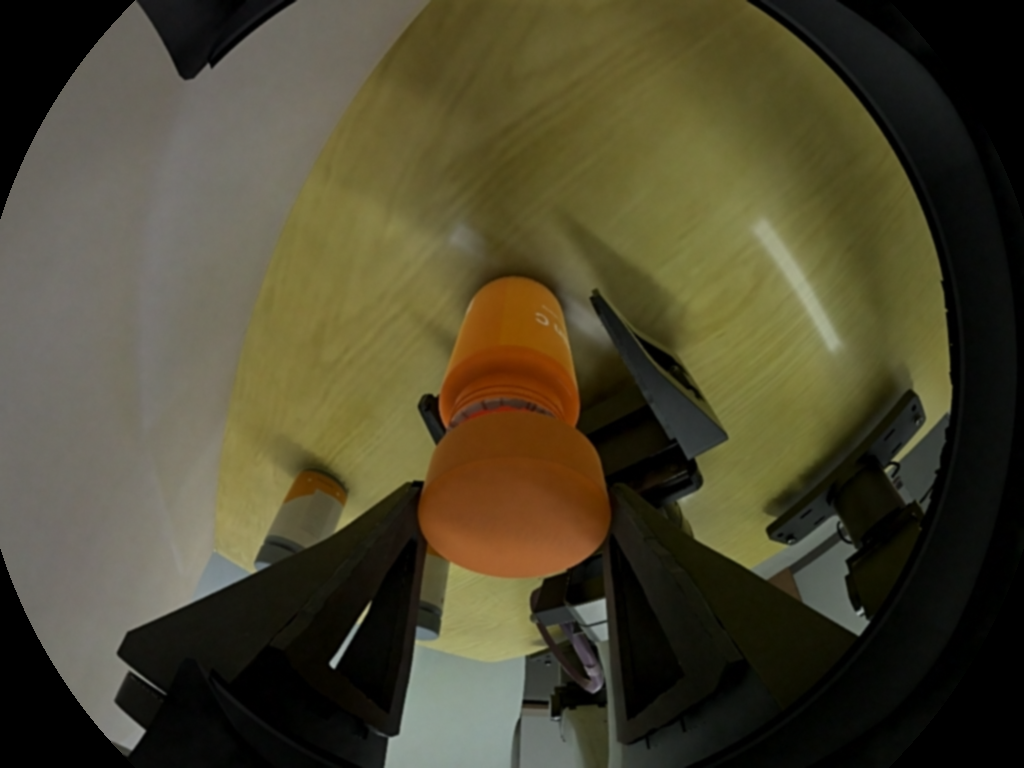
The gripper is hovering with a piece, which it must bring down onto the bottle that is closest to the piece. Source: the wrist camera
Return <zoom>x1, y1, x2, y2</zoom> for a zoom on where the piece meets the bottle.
<zoom>340, 330, 620, 610</zoom>
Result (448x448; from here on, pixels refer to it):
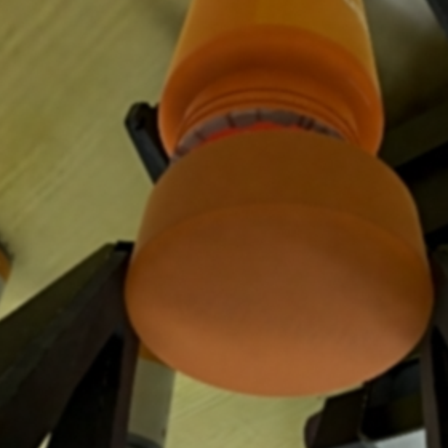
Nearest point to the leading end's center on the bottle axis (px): (263, 248)
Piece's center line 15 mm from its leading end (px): (278, 306)
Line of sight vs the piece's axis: 45 degrees

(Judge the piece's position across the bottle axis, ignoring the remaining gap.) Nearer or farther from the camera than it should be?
nearer

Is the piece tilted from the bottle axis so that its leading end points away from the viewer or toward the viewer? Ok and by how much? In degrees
Away, 5 degrees
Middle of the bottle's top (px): (267, 189)

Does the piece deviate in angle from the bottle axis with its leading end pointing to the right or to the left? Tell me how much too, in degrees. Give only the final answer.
0 degrees
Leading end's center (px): (280, 242)
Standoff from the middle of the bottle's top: 15.3 mm

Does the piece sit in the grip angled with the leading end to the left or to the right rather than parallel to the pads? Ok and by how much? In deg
0 degrees
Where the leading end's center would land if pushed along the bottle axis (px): (282, 184)
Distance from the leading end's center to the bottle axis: 3.5 mm
